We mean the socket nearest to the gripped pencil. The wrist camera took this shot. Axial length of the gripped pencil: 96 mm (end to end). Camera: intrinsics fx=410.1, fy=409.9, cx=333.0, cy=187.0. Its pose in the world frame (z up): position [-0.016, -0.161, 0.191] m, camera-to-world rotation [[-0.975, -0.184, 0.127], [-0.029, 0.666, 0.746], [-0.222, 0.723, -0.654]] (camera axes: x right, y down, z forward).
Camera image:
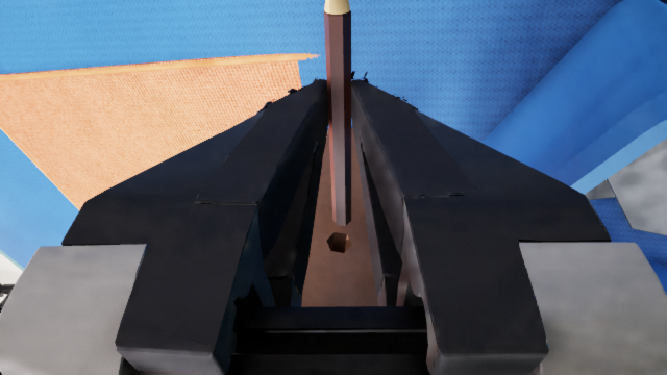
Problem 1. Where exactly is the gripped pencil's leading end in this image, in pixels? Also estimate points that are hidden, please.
(342, 220)
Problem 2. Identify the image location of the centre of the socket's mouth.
(339, 242)
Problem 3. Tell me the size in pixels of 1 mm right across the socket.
2.5
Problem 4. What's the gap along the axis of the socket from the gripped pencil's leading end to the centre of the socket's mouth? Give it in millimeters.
14.6 mm
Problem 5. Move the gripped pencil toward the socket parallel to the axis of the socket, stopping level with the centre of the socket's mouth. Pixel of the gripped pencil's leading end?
(339, 242)
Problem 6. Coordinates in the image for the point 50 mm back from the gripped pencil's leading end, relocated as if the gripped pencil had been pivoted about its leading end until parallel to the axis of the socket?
(355, 113)
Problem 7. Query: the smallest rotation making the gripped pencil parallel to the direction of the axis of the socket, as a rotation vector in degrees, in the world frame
[-5, 0, -6]
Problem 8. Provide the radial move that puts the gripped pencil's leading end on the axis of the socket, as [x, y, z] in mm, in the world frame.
[0.1, 0.0, 0.2]
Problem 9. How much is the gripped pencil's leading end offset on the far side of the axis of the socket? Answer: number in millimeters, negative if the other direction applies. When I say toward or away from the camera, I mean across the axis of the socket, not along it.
0.2
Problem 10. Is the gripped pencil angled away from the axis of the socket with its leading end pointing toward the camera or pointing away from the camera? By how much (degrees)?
Toward, 6 degrees
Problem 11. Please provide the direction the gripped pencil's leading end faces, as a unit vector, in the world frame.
[-0.07, 0.99, 0.09]
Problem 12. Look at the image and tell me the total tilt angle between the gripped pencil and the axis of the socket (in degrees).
8 degrees
